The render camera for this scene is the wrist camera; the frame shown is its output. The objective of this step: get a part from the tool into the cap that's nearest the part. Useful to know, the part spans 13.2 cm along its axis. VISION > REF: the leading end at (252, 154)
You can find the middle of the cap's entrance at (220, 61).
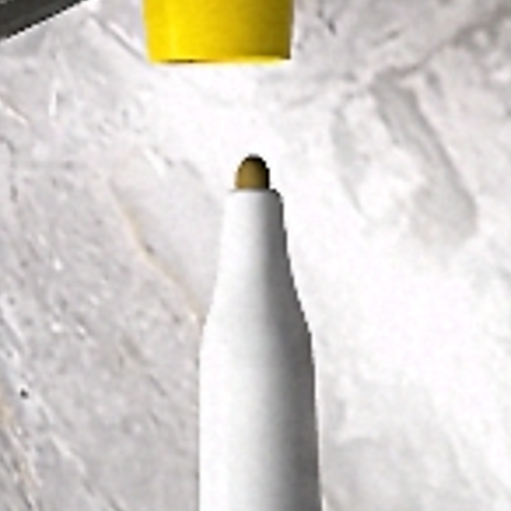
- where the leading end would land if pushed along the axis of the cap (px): (250, 57)

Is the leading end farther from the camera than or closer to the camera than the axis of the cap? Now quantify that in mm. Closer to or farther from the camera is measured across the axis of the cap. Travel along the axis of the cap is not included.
Hard to tell from this view: probably between 22.0 mm closer and 3.0 mm farther. A closer look or another angle would help.
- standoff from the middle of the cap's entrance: 6.9 mm
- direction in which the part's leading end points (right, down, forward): [-0.03, -0.99, 0.14]

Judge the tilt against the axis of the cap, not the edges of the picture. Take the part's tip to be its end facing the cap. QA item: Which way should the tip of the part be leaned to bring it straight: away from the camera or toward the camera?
The tip should be leaned 9° toward the camera.

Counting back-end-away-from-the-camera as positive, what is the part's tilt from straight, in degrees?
-9 degrees
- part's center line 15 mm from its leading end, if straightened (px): (257, 363)
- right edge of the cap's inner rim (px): (283, 60)
